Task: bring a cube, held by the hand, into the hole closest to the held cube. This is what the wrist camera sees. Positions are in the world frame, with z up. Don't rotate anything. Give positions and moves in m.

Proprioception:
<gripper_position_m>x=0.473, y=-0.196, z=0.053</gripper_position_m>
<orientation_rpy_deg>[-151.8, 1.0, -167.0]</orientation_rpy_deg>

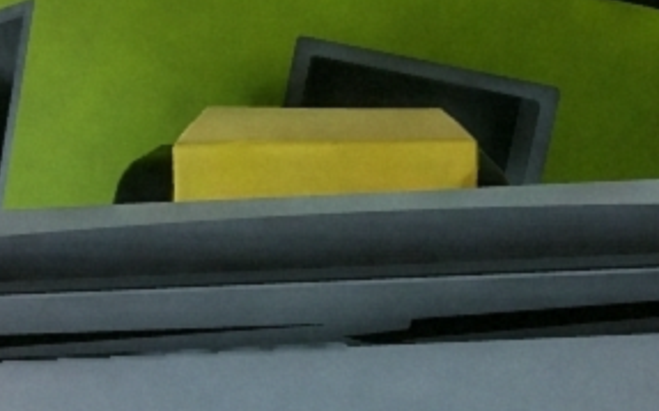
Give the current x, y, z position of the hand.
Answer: x=0.473, y=-0.196, z=0.053
